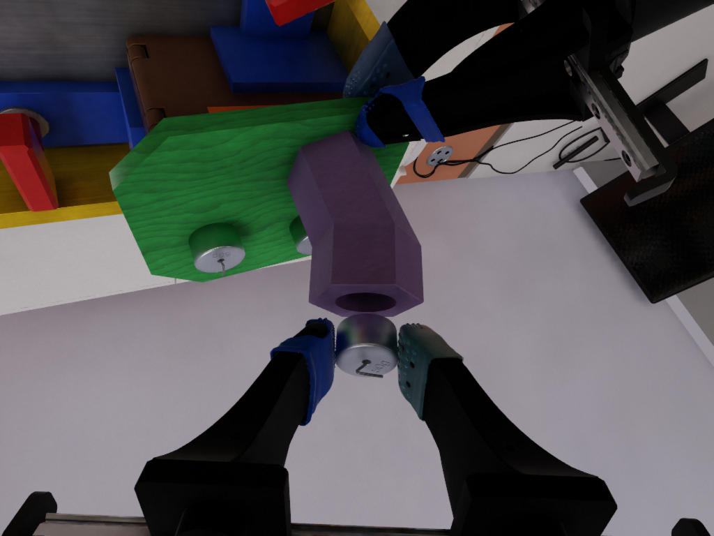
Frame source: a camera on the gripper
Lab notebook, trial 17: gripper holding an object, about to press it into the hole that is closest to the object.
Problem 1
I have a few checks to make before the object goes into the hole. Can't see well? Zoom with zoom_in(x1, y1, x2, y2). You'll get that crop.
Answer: zoom_in(310, 270, 430, 390)
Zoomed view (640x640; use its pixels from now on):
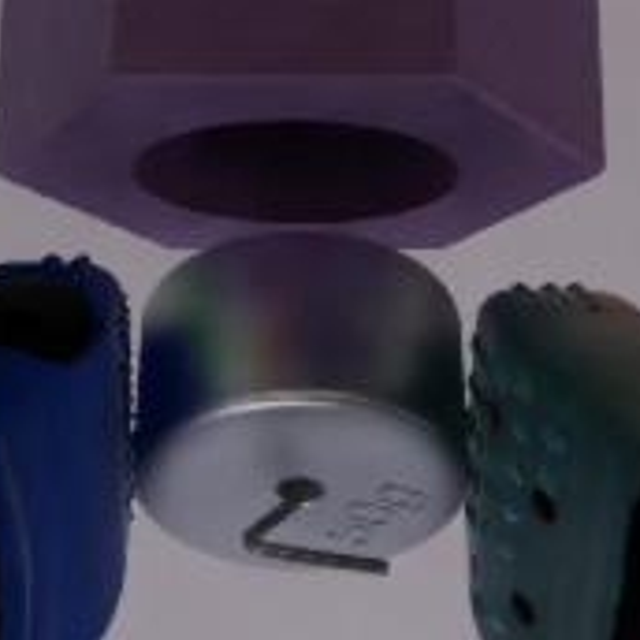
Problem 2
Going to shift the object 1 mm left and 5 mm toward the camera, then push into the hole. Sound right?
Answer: No. Tilt the object's tail end 21° away from the camera, pivoting on its leading end. Then make that move, and guide it straight in.
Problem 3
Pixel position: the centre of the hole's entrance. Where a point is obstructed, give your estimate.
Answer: (295, 175)
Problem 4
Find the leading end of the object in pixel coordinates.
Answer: (301, 322)
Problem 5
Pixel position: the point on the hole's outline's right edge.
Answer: (460, 177)
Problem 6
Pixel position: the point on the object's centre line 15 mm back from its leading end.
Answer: (300, 493)
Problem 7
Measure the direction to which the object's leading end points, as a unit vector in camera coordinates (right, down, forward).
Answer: [0.02, -0.72, 0.69]
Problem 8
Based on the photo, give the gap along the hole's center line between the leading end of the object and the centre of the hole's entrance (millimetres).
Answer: 10 mm
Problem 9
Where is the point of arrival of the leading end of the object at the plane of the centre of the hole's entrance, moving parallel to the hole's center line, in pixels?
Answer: (302, 193)
